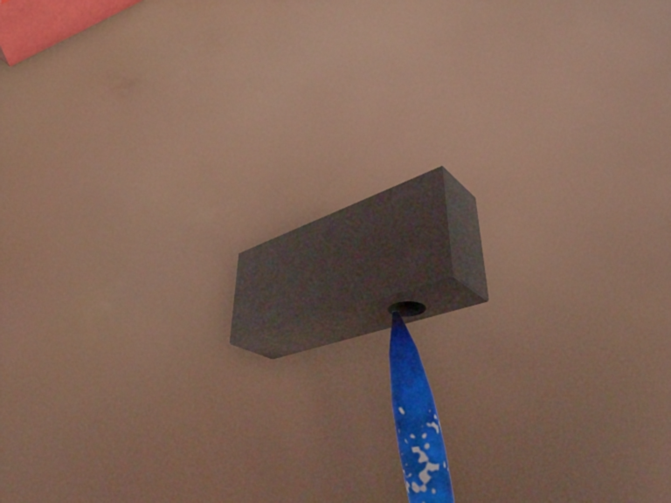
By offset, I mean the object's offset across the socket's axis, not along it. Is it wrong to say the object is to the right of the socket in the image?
Yes
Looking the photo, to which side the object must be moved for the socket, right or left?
Right
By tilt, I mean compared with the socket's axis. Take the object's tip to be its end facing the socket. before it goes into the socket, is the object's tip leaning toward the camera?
yes
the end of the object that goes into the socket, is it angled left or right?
left
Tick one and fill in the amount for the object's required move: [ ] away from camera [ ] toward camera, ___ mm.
Away from camera, 3 mm
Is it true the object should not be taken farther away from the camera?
No
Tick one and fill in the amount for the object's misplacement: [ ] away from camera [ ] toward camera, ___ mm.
Toward camera, 3 mm
